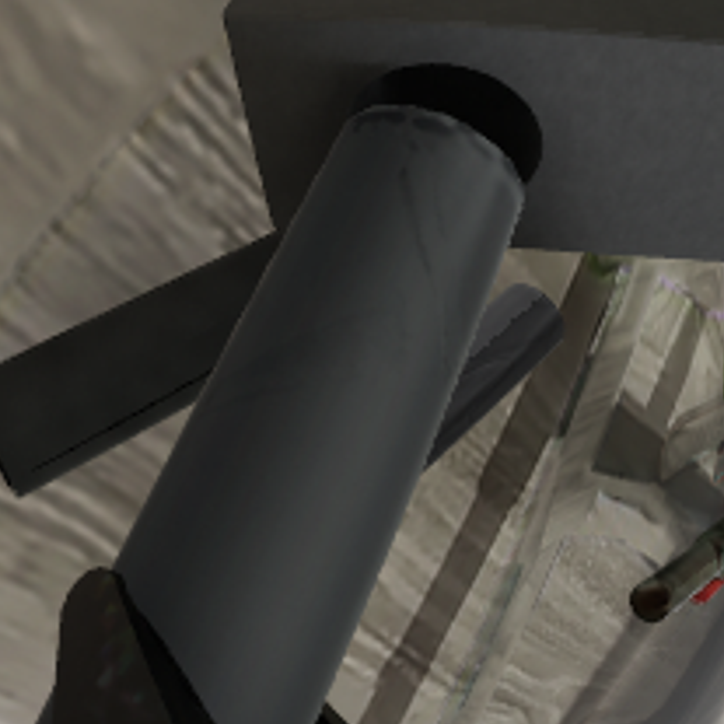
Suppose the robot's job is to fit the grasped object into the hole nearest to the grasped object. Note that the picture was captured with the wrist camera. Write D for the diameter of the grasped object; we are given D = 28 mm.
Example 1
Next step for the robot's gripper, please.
Tilt the grasped object's tail end 12° right and 10° toward the camera, pivoting on its leading end. Shift the grasped object 0.10 cm right and 0.13 cm toward the camera. Then slide it straight in.
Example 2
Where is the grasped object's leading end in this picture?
(430, 171)
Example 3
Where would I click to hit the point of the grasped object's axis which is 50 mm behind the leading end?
(282, 496)
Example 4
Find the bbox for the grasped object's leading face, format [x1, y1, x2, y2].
[341, 103, 524, 230]
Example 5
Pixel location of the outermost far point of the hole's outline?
(431, 209)
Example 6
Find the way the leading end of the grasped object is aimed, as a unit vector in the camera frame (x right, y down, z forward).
[0.37, -0.77, 0.53]
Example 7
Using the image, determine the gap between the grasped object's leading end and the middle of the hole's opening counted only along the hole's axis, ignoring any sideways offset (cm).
0.48 cm
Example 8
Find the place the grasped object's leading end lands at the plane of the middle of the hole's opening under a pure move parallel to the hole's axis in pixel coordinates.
(434, 148)
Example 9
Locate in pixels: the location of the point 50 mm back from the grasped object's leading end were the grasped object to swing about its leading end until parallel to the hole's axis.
(371, 502)
